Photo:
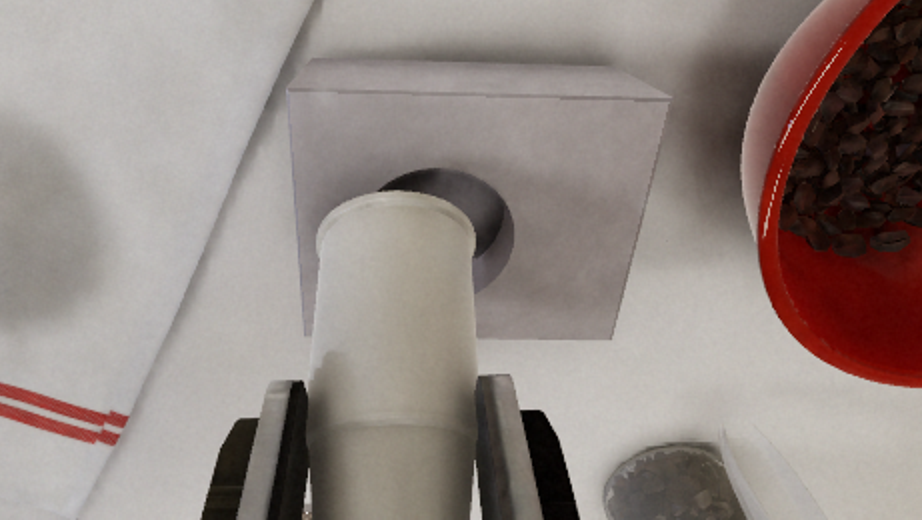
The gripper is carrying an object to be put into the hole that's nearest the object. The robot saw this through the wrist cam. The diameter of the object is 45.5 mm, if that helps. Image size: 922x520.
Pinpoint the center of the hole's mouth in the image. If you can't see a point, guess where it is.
[435, 240]
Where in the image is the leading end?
[396, 241]
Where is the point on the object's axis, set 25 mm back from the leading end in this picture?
[396, 323]
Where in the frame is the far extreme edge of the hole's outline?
[437, 304]
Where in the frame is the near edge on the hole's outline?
[433, 168]
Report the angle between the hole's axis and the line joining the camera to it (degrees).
33.0
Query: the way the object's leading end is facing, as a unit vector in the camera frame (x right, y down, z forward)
[-0.03, -0.71, 0.70]
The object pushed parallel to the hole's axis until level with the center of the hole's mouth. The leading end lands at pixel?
[396, 225]
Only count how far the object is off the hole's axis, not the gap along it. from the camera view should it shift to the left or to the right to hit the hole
to the right
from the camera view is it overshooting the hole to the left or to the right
to the left
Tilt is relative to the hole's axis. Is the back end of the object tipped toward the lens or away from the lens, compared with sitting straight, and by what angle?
Away from the lens, 21.9°
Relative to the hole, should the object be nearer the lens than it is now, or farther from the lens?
Farther
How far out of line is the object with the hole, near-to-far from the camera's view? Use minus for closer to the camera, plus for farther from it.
-6.1 mm
